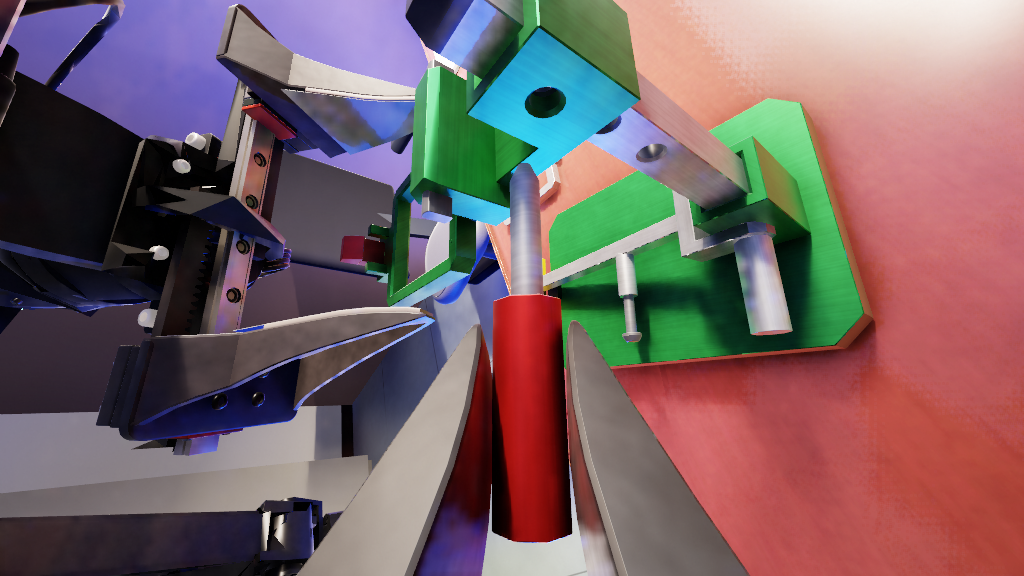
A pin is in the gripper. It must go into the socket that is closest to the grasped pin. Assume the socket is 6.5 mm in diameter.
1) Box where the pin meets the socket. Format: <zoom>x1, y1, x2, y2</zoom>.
<zoom>380, 30, 690, 340</zoom>
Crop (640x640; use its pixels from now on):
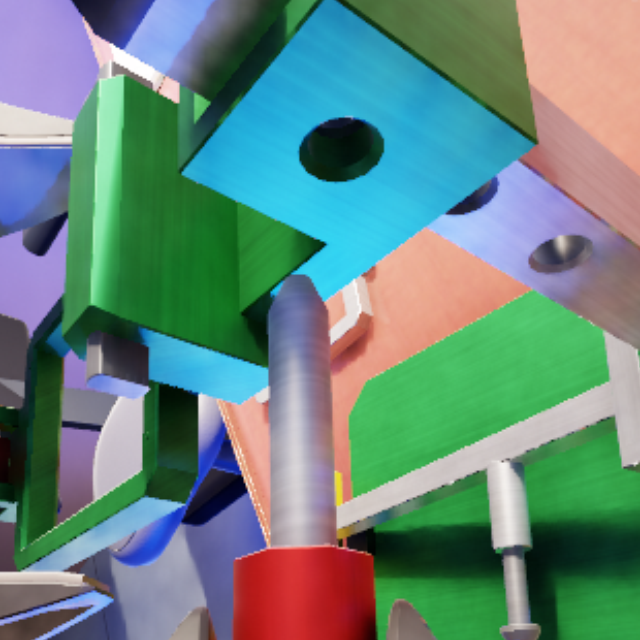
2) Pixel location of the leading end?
x=297, y=280
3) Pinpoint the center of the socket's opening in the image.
x=340, y=149
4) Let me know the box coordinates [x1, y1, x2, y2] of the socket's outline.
[307, 122, 375, 174]
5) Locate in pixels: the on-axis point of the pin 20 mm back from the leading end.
x=302, y=467
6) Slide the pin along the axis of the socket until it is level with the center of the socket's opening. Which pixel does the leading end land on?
x=292, y=173
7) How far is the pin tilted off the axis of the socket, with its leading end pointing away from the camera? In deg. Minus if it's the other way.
+1
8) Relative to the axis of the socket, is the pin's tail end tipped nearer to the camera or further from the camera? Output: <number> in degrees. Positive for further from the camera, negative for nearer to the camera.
-1
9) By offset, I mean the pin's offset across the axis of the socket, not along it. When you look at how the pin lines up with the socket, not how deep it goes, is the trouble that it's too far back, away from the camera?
Yes
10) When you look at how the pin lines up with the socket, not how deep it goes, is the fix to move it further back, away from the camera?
No
